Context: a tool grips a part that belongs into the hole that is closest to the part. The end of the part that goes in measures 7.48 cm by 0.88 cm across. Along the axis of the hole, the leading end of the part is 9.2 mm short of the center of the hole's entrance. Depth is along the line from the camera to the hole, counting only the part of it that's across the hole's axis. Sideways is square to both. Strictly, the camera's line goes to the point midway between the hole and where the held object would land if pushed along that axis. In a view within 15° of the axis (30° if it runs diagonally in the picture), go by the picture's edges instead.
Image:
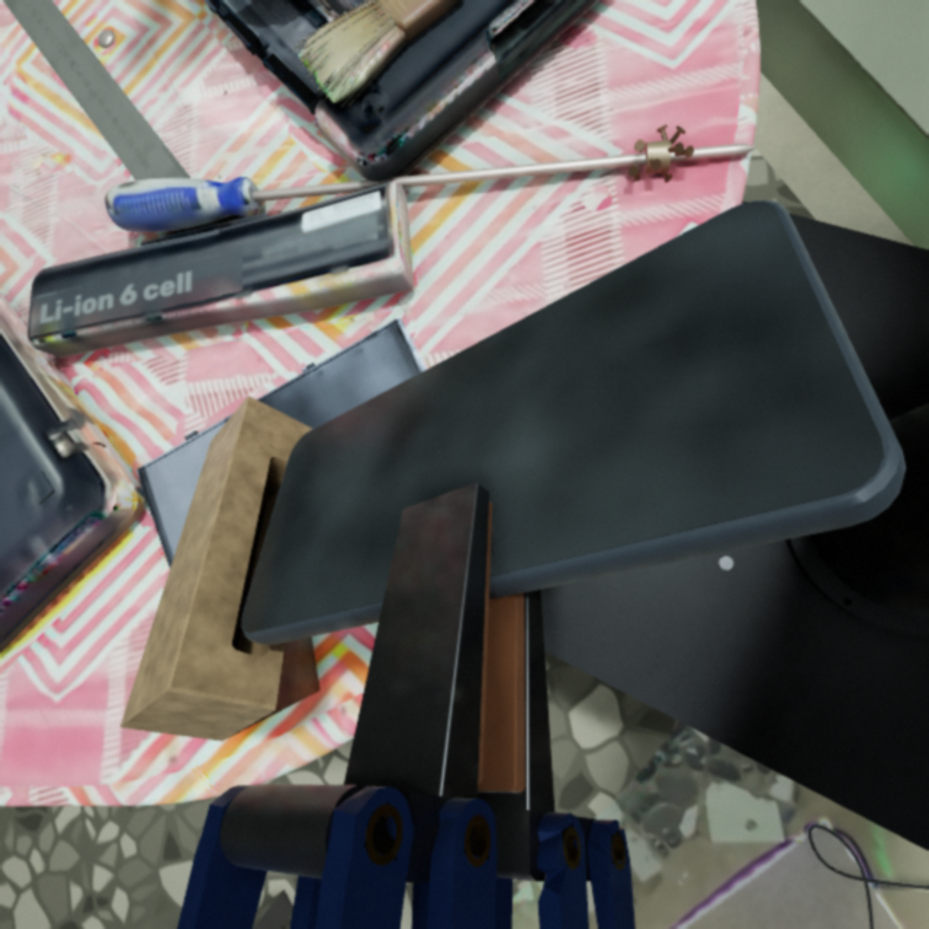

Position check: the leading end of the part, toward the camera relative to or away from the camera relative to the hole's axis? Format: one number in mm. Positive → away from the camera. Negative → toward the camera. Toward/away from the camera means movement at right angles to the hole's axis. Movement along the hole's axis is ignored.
-2.4
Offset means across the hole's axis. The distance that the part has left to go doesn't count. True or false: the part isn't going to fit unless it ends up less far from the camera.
False
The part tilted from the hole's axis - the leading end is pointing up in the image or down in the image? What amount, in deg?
Up, 13°
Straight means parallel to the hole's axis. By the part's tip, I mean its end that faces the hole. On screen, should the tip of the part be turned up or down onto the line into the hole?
down
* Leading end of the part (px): [276, 532]
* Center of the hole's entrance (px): [269, 544]
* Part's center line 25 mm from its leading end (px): [325, 513]
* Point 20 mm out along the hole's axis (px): [300, 516]
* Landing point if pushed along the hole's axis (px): [262, 545]
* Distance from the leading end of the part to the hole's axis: 2.8 mm
